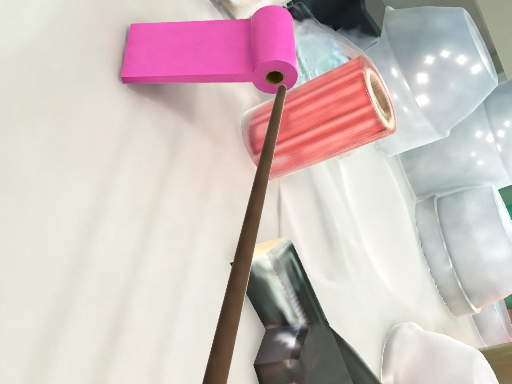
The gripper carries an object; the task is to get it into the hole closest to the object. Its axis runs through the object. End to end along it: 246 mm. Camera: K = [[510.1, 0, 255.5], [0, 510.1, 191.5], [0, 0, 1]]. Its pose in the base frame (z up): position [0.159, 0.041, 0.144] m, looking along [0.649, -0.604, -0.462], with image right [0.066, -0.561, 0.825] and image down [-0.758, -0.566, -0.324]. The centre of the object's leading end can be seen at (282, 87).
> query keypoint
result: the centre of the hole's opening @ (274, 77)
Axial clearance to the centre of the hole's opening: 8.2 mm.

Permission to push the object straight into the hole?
No. Tilt the object's tail end 11° right and 8° away from the camera, pivoting on its leading end. Shift the object 3.4 mm left and 1.8 mm away from the camera. Then guide it straight in.

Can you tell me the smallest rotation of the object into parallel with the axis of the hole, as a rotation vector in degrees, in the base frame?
[-1, 5, 12]

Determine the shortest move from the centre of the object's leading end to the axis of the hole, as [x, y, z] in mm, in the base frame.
[0.0, 0.1, -3.8]

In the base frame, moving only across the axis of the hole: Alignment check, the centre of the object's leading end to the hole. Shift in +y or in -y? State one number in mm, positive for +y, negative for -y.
0.1
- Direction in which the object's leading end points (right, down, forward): [0.17, -0.75, 0.64]
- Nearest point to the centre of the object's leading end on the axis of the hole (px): (275, 90)
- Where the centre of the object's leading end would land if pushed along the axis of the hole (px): (281, 74)
